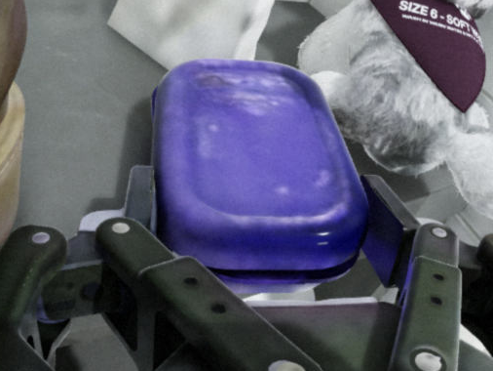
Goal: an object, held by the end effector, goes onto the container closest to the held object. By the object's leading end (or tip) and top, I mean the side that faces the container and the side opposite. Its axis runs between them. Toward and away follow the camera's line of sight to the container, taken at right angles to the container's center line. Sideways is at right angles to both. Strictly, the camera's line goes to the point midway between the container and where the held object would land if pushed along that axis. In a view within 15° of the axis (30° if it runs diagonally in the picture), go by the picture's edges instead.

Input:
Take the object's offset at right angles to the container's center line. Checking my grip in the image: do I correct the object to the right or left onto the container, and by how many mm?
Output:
Right, 1.1 mm
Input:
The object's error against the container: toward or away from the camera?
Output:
Toward
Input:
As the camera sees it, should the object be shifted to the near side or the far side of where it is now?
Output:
the far side
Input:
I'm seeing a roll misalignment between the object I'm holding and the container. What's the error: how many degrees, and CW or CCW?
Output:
6° CW
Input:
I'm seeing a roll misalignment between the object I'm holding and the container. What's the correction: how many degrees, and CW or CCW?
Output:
6° CCW
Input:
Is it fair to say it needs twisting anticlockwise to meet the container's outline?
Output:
Yes
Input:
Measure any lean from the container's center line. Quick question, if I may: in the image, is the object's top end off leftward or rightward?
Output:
It is off 9° leftward.
